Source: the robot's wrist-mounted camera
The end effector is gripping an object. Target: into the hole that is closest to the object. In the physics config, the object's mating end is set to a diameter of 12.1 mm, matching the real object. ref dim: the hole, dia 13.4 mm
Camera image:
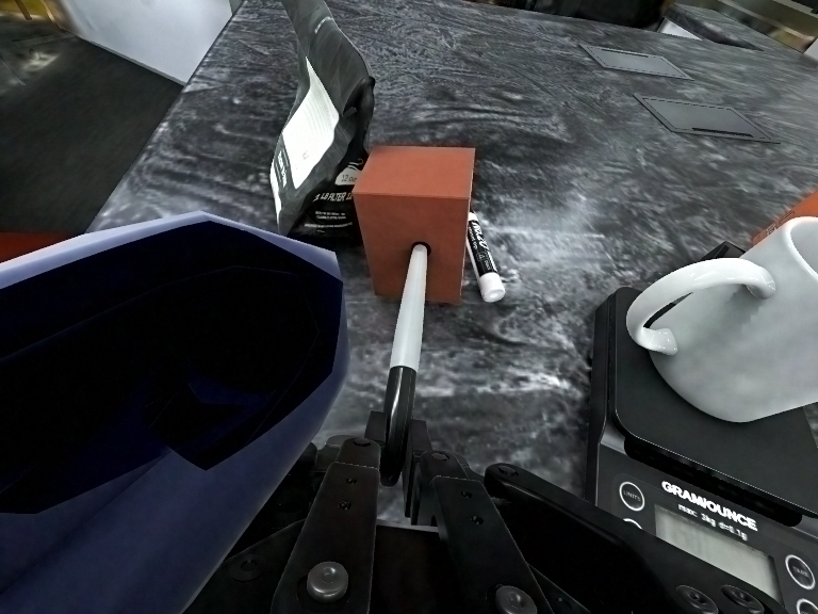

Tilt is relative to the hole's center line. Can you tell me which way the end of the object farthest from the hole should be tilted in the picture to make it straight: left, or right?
Left
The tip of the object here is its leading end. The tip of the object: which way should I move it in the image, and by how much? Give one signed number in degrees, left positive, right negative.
-4°
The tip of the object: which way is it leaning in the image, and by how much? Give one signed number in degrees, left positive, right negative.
4°
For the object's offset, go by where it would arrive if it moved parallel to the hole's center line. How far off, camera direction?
1.7 mm too close to the camera.
